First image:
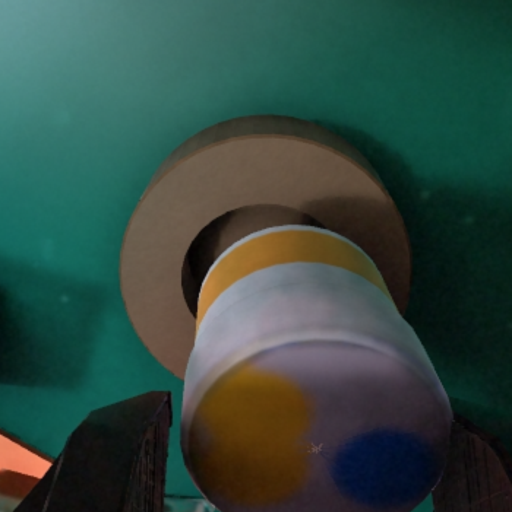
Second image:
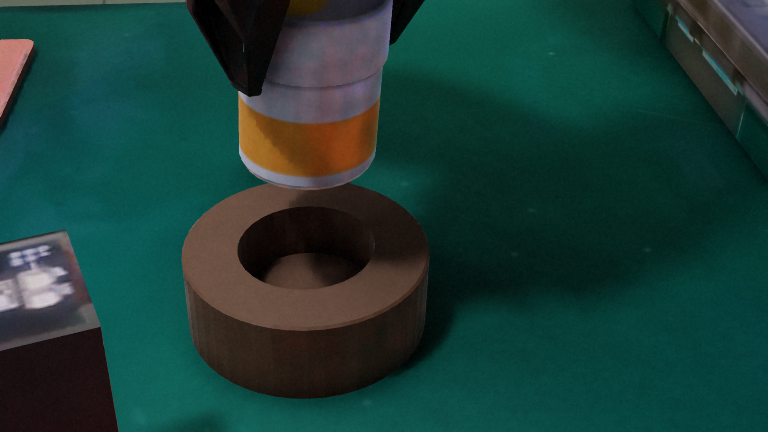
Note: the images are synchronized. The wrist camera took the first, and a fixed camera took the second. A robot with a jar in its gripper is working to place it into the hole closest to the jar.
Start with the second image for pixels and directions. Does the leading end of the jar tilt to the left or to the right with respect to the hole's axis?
left
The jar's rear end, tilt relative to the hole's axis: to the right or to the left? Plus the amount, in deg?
2° right
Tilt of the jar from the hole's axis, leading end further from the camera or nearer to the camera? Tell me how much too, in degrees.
1° further
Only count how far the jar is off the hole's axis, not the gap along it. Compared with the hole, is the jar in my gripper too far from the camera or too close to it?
It's too far from the camera.
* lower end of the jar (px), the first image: [291, 306]
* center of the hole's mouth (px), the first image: [263, 280]
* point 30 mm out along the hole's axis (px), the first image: [264, 351]
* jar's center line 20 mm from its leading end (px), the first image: [298, 367]
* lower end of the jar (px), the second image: [307, 153]
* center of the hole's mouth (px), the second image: [306, 245]
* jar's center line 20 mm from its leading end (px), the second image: [309, 75]
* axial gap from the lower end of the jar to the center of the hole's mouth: 22 mm
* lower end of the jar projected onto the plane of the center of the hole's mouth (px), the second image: [309, 230]
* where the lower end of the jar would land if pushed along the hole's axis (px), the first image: [286, 260]
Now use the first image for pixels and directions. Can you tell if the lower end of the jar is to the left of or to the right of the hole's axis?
right
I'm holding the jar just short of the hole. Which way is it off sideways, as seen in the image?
Right.
